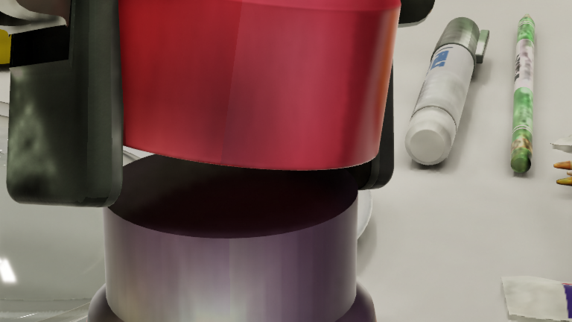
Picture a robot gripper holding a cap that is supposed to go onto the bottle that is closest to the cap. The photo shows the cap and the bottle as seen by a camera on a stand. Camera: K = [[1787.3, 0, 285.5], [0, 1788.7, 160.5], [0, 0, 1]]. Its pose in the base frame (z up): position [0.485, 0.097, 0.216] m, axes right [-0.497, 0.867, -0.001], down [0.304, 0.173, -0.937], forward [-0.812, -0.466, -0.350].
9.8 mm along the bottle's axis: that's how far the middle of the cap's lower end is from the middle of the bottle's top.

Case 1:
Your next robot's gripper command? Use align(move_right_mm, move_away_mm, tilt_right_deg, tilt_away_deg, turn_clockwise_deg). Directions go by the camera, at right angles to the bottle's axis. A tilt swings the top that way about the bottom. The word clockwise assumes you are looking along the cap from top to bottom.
align(0.9, -0.1, -8, -8, 0)

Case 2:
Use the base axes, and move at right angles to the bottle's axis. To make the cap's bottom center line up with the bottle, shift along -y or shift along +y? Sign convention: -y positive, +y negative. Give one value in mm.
-0.8

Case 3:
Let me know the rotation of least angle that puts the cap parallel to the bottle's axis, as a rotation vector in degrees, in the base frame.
[3, 11, 0]

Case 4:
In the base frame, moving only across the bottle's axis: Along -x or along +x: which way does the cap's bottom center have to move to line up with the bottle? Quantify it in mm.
-x, 0.4 mm

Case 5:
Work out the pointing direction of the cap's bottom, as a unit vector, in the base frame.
[0.19, -0.05, -0.98]

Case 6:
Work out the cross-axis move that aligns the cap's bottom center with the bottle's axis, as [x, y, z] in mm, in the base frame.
[-0.4, 0.8, 0.0]

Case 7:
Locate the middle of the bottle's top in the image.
[229, 188]

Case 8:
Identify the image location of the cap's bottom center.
[223, 131]

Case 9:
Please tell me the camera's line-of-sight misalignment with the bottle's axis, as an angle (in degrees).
69°

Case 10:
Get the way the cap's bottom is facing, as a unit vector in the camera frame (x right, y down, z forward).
[-0.13, 0.97, 0.21]

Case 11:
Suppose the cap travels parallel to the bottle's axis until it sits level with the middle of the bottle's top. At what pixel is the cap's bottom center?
[223, 187]

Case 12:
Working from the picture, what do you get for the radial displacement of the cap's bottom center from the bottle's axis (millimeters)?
0.9 mm

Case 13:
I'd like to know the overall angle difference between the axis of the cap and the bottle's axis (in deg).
11°
